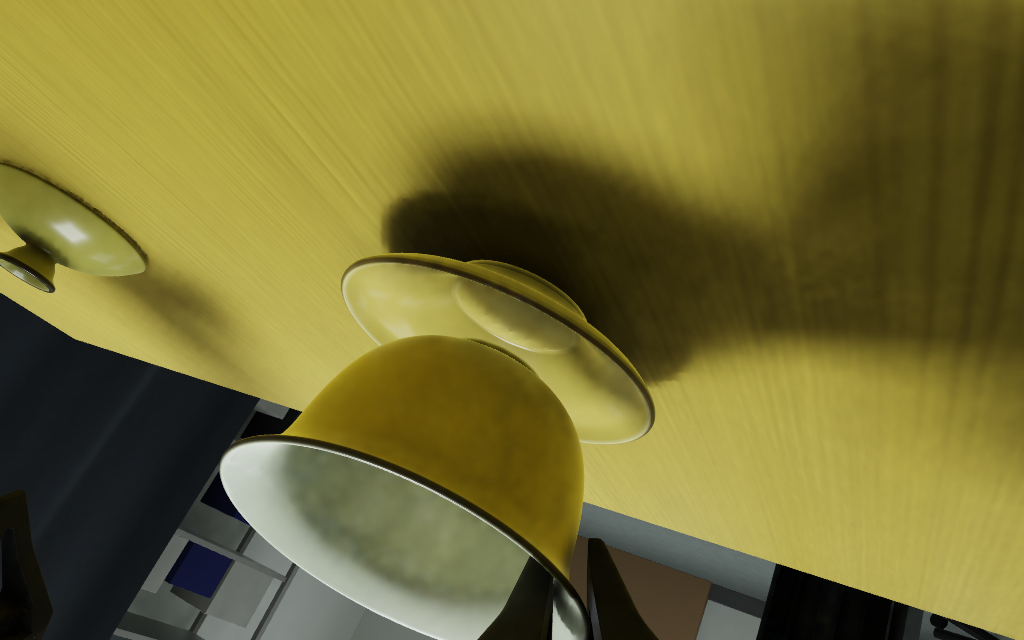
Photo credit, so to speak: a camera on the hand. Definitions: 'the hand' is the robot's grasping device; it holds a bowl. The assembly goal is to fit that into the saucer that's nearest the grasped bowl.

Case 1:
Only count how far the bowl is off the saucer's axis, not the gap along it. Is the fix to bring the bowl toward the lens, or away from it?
Away from the lens, 4.3 mm.
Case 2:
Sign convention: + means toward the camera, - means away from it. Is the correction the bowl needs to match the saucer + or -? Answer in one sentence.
The correction is -.
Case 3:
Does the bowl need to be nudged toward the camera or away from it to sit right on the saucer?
Away from it
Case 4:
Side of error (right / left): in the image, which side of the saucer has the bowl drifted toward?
Right
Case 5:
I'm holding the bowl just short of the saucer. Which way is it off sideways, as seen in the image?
Right.
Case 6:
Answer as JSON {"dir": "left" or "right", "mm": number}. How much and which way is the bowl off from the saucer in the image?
{"dir": "right", "mm": 1.3}
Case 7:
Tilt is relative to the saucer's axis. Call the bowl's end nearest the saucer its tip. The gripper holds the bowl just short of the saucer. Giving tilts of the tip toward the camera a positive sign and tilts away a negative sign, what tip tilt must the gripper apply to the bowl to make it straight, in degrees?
+14.8°
